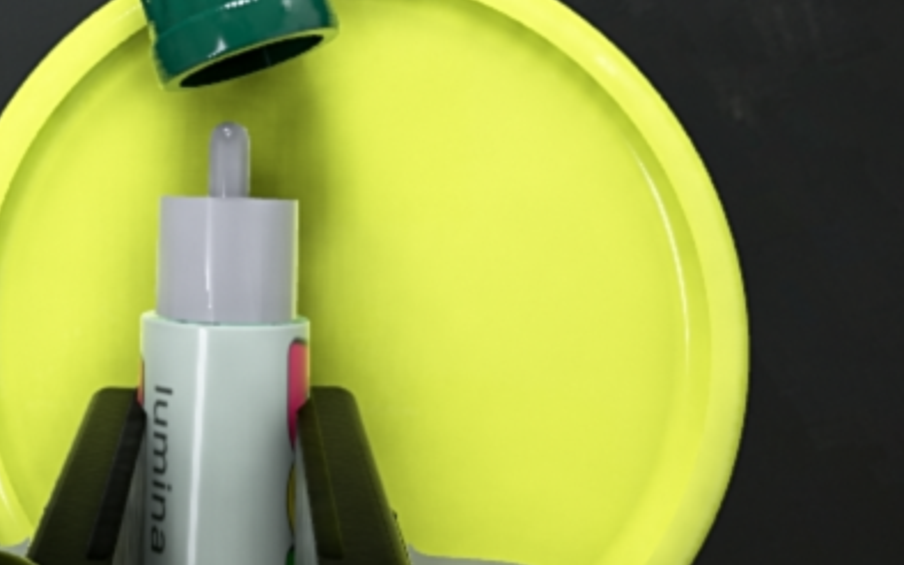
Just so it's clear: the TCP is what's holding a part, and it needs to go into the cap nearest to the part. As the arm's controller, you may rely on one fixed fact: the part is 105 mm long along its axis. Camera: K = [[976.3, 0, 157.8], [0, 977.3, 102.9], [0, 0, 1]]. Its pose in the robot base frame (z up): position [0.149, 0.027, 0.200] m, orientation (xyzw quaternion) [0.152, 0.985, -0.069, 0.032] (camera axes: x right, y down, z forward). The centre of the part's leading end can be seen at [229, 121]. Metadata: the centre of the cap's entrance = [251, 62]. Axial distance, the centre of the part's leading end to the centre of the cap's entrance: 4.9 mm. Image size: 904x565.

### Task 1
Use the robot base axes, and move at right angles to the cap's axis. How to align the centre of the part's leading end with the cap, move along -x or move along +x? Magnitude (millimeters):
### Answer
-x, 3.8 mm

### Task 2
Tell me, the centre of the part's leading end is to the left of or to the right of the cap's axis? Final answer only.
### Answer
Left

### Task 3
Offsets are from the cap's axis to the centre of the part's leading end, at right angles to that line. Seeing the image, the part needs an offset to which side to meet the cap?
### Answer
The right

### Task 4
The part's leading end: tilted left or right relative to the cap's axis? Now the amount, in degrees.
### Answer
Right, 19°

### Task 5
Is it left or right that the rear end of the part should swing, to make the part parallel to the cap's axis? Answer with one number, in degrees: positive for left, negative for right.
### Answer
-19

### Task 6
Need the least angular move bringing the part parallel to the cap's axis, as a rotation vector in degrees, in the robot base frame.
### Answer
[1, 0, 19]

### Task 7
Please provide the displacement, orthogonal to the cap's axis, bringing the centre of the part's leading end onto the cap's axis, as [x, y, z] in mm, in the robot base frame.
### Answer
[-3.8, 0.0, 0.5]

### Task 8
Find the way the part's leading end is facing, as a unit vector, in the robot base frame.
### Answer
[-0.32, -0.95, 0.02]
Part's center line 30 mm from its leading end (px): [224, 437]
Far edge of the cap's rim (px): [253, 72]
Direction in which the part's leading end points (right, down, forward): [0.02, -0.99, 0.11]
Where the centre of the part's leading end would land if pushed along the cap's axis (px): [214, 74]
